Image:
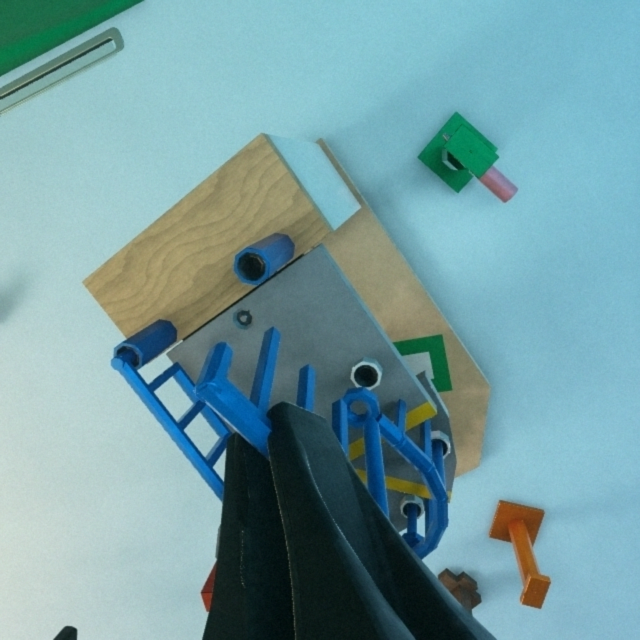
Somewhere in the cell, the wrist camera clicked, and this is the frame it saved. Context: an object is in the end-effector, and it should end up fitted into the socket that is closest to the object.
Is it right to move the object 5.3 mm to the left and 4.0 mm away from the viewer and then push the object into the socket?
Not yet. Swing the object's rear end 10° to the left and 12° toward the viewer, pivoting on its leading end. Then make that move, and push it straight in.
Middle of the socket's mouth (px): (358, 410)
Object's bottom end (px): (370, 418)
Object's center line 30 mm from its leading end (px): (375, 479)
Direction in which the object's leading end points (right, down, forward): [0.02, -0.50, 0.87]
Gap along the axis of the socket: 12.7 mm
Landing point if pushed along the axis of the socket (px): (372, 404)
